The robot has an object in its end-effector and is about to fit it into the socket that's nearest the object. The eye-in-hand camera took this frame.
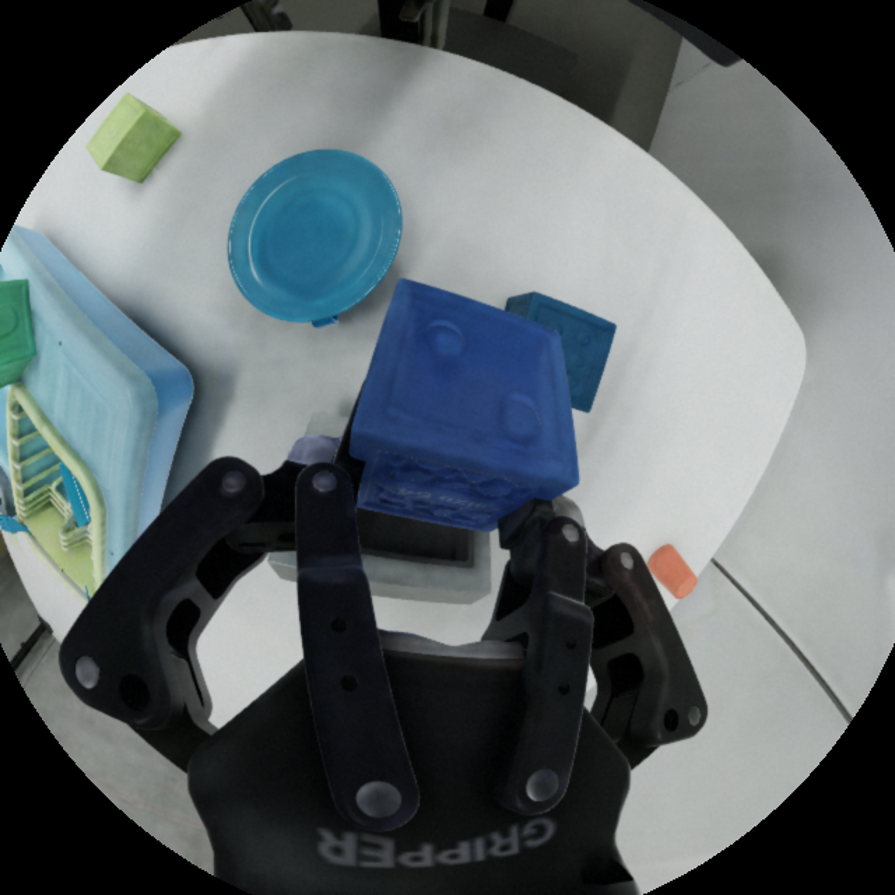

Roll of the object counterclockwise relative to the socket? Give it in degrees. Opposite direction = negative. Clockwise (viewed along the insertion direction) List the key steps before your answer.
Across its leading end, its midline runs from (359, 437) to (492, 467)
Matched to the socket, that would run from (359, 438) to (492, 467)
So it's rolled about 1° clockwise
Answer: -1
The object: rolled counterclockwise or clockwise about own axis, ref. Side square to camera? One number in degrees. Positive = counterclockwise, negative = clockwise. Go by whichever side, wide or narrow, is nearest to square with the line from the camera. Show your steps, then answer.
Across its leading end, its midline runs from (359, 437) to (492, 467)
Square to the camera, that would run from (369, 416) to (487, 490)
So it's rolled about 22° counterclockwise
Answer: 22
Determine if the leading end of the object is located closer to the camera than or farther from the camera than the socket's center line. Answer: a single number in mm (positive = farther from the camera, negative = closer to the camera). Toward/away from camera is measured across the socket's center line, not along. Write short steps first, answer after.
Leading end at (428, 453), socket at (413, 500)
Gap along the axis ≈ 40.4 mm
Pushed straight in, it lands at (411, 501)
Its miss has a component of 1.4 px closer to the camera
Scale that way ≈ 1.83 px/mm
Offset = 1.4 / 1.83 = 0.8 mm
Answer: -0.8
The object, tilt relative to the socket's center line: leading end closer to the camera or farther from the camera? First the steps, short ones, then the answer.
Leading end at (428, 453)
50 mm back along its center line: (479, 372)
If it were straight, that would be at (467, 348)
The difference has a component of 15.3 px closer to the camera
At about 2.16 px/mm, that's 15.3 / 2.16 = 7.1 mm
Its tail end leans asin(7.1 / 50) = 8° that way, so its leading end points farther from the camera
Answer: Farther
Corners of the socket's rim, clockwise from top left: (366, 445), (467, 462), (467, 561), (347, 546)
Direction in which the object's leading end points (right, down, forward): [-0.31, 0.43, 0.85]
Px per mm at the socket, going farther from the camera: 1.8
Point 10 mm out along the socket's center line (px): (417, 491)
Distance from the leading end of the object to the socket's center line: 1.2 mm
